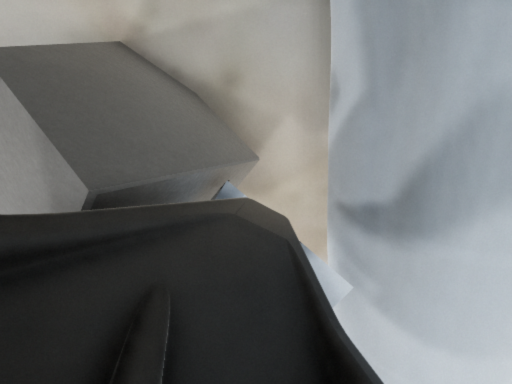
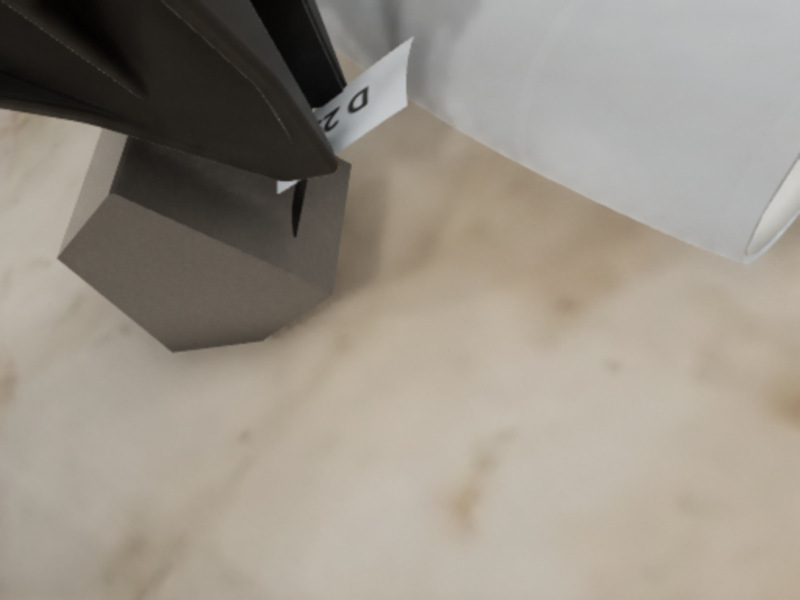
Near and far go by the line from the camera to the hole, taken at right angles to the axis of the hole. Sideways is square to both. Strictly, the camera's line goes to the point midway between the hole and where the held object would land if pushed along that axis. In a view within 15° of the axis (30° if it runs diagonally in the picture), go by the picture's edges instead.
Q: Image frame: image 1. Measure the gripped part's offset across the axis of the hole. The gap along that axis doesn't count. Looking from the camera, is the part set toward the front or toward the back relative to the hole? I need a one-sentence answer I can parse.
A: It is set toward the front.

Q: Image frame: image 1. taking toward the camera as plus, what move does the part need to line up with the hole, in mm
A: -8.3 mm

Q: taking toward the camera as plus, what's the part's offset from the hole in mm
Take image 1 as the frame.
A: +8.3 mm

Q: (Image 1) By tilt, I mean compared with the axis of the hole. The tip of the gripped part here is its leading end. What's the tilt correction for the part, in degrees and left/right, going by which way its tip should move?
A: 5° right

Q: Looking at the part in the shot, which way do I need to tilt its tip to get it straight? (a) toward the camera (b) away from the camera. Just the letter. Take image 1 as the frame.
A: b

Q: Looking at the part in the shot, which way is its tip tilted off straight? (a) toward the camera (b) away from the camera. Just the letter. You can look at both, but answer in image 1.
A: a

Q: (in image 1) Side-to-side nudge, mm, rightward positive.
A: 0.8 mm
